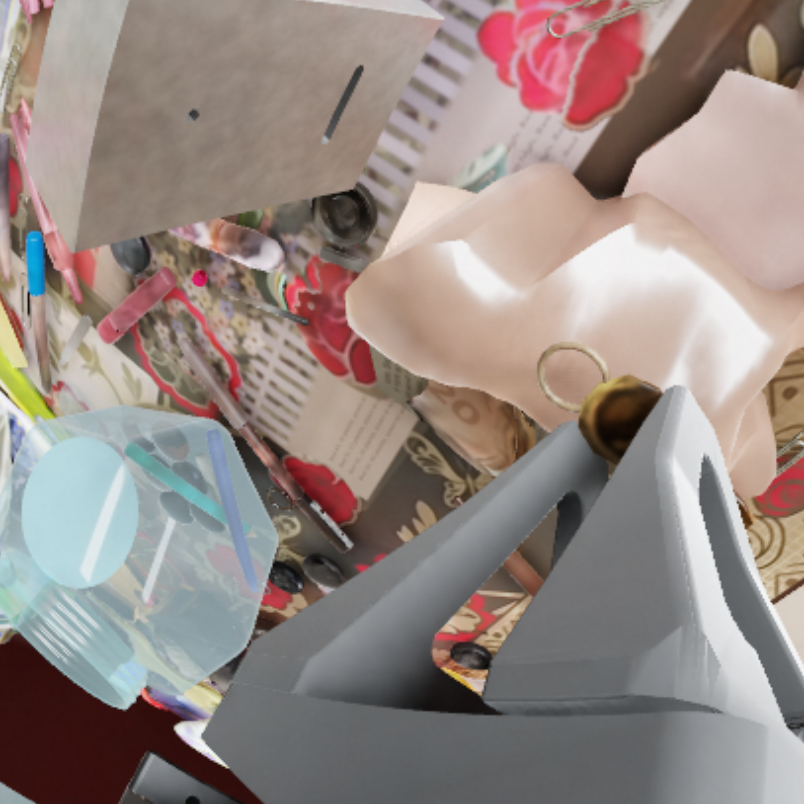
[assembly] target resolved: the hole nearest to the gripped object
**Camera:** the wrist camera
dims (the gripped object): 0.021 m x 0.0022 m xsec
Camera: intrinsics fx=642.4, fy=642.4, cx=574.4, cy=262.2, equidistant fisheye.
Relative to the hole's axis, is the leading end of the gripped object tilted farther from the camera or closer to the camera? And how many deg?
closer, 4°
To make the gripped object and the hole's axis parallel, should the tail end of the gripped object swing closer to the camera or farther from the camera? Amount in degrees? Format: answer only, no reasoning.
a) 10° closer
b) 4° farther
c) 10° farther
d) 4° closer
d
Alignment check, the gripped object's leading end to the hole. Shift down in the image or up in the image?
up
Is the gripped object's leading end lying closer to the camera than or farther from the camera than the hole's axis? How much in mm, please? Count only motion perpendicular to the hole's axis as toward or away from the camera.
0 mm
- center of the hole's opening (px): (341, 105)
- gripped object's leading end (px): (543, 351)
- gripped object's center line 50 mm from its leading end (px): (732, 509)
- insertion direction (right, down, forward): [-0.74, -0.65, 0.16]
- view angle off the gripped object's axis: 88°
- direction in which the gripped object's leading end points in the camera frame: [-0.76, -0.65, 0.09]
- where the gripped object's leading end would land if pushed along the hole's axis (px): (314, 134)
